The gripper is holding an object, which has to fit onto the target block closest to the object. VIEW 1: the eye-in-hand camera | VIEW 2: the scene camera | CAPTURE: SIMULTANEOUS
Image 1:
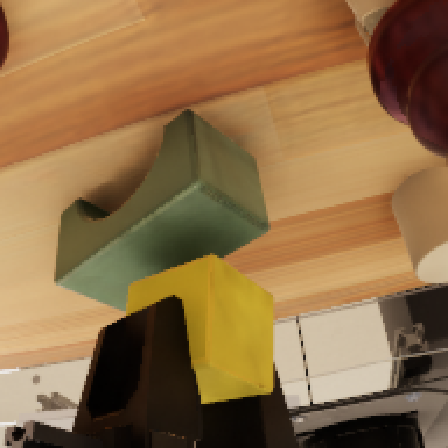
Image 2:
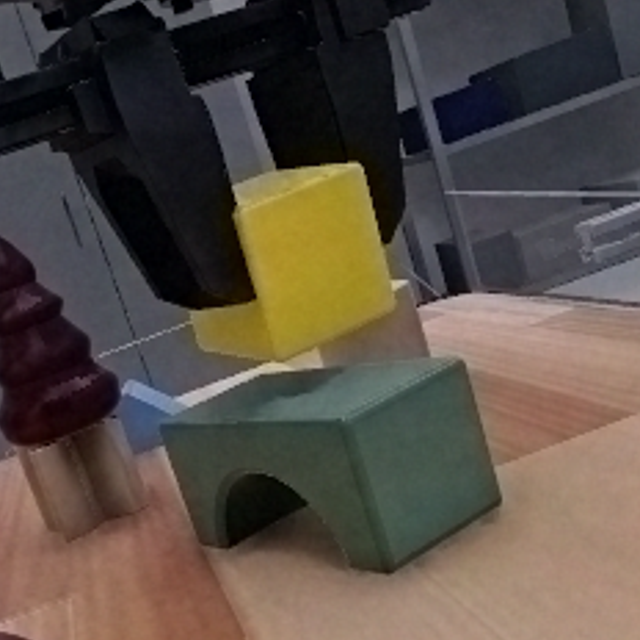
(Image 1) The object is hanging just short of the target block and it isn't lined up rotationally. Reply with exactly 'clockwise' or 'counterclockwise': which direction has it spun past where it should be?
clockwise

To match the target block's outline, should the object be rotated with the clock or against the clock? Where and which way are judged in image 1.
against

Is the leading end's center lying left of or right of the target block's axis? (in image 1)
Right

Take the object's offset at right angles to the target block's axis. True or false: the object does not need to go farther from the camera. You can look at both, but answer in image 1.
True

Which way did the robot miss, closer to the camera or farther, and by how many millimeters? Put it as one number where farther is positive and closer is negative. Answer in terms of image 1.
+2 mm

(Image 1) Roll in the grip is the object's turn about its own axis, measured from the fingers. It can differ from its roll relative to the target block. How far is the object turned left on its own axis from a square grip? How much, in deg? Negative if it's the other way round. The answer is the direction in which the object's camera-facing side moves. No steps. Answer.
-2

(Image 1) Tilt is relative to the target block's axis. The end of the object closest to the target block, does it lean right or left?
It leans right.

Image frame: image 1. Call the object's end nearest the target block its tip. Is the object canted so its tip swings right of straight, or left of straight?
Right

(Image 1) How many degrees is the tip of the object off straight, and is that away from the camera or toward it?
4°, toward the camera
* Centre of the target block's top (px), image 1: (155, 260)
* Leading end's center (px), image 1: (202, 288)
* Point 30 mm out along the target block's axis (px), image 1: (158, 358)
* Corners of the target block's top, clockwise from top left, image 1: (51, 285), (196, 182), (273, 232), (126, 315)
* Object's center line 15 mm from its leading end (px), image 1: (200, 338)
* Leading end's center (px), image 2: (296, 331)
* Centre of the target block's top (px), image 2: (294, 390)
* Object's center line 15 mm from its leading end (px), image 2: (277, 258)
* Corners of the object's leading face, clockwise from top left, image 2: (199, 352), (310, 302), (399, 309), (278, 366)
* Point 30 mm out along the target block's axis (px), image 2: (244, 237)
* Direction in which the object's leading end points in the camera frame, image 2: [0.28, 0.89, 0.37]
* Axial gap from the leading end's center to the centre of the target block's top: 9 mm
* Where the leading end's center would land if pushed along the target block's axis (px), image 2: (309, 373)
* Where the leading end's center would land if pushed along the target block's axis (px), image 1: (200, 262)
